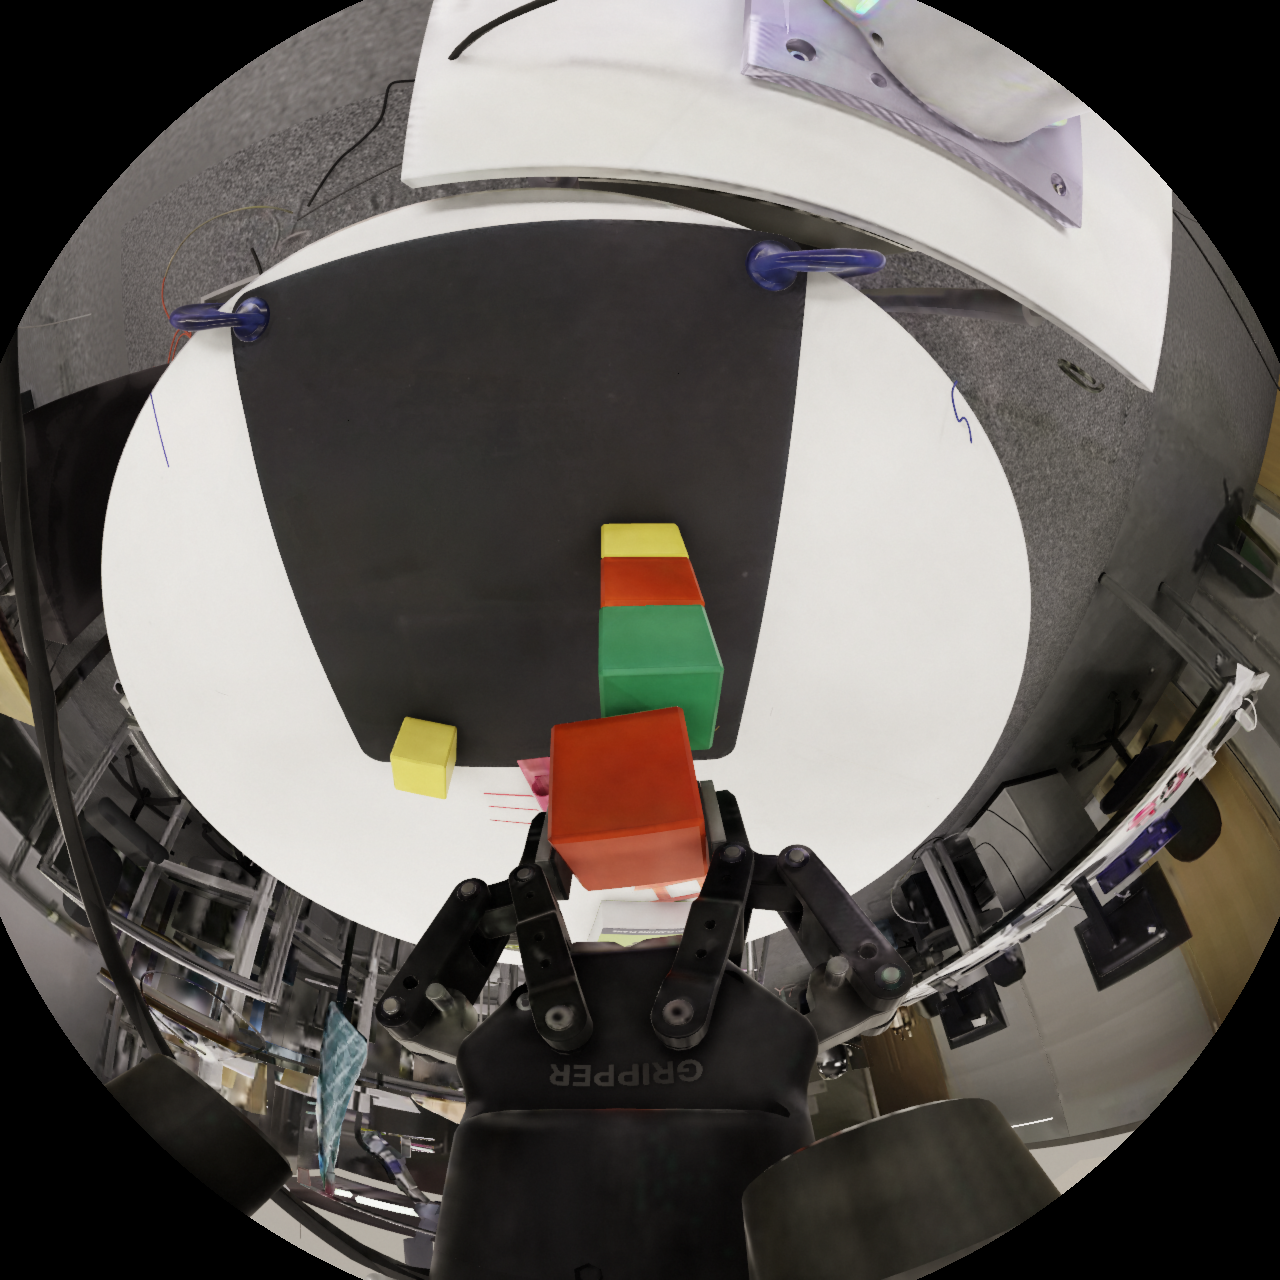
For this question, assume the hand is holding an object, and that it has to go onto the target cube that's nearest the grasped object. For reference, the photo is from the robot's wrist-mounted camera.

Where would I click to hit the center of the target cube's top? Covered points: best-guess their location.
(660, 716)
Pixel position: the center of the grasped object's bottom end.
(626, 751)
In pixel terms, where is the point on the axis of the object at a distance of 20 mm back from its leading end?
(629, 792)
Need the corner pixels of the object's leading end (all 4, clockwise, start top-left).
(551, 722), (680, 702), (690, 773), (582, 789)
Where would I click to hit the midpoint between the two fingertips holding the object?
(633, 801)
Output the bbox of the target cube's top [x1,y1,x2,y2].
[600, 669, 724, 756]
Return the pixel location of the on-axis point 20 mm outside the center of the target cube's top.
(665, 752)
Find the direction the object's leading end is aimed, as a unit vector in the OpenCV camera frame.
[-0.08, -0.65, 0.75]
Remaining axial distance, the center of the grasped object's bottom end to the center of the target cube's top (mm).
12.3 mm
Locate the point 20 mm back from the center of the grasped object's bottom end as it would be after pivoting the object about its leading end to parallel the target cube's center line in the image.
(629, 790)
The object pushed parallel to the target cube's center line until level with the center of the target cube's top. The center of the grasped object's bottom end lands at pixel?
(625, 729)
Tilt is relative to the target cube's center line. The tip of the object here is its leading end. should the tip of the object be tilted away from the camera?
yes
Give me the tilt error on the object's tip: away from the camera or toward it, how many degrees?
Toward the camera, 5°
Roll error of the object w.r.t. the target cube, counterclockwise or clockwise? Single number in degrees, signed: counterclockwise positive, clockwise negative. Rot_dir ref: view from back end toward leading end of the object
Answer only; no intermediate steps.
10
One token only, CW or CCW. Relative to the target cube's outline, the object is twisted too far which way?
CCW
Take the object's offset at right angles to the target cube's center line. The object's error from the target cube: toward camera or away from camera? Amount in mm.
Away from camera, 5.6 mm.
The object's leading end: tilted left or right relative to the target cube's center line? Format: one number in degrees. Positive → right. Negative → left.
0
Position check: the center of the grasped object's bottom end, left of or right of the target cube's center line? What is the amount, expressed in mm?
15.5 mm left
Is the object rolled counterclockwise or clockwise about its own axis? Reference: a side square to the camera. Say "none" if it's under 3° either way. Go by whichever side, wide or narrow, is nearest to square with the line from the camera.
Counterclockwise
